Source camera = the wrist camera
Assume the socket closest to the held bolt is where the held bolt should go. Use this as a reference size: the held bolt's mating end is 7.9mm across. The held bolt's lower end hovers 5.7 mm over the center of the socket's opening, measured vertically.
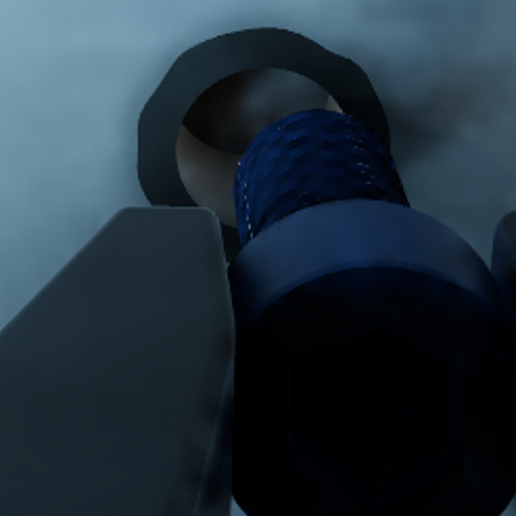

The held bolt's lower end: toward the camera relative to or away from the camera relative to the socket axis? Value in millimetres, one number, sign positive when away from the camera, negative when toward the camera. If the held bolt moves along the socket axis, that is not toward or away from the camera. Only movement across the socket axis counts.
-0.1
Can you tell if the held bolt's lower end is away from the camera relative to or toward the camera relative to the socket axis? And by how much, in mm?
Toward, 0.1 mm
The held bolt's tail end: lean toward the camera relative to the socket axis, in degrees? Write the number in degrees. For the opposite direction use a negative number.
+5.2
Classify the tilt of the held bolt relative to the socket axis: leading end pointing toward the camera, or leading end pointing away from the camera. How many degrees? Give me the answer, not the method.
Away, 5.2 deg
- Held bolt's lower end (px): [315, 185]
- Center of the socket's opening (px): [263, 150]
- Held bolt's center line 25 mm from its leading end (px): [367, 392]
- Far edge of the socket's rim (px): [281, 230]
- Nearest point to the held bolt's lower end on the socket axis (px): [273, 197]
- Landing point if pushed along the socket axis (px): [304, 139]
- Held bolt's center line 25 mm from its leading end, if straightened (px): [378, 446]
